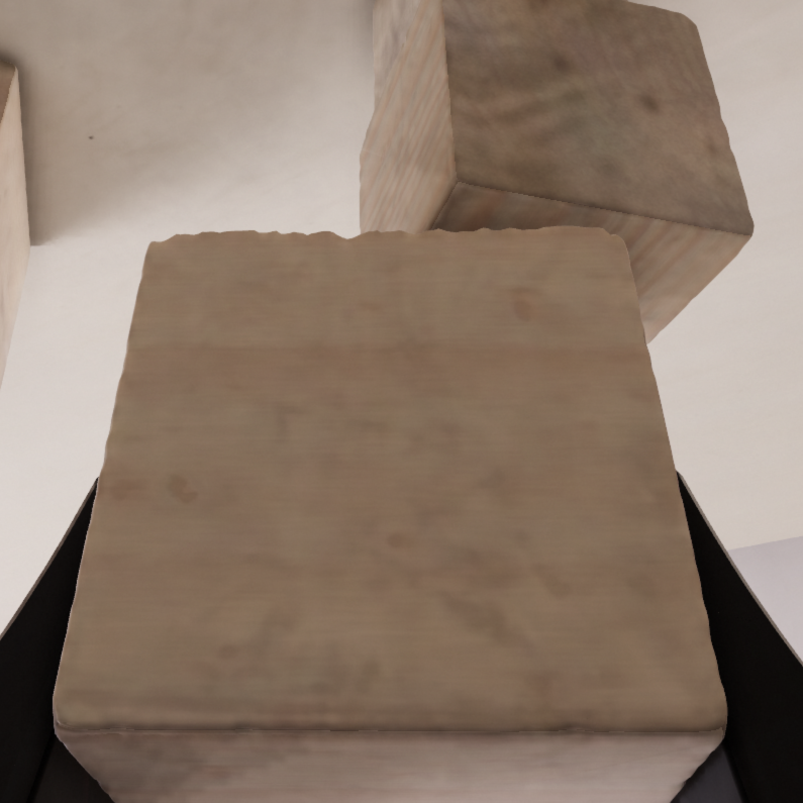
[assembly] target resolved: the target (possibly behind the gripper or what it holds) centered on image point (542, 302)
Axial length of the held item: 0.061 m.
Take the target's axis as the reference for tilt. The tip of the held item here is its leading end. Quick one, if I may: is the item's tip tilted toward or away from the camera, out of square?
Away

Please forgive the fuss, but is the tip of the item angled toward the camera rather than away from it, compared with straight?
No

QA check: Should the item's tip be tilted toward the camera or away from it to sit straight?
The tip should be tilted 6° toward the camera.

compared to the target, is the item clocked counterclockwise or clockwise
counterclockwise

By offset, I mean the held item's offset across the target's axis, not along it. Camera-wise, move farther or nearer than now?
Farther

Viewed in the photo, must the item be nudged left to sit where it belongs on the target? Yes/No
No
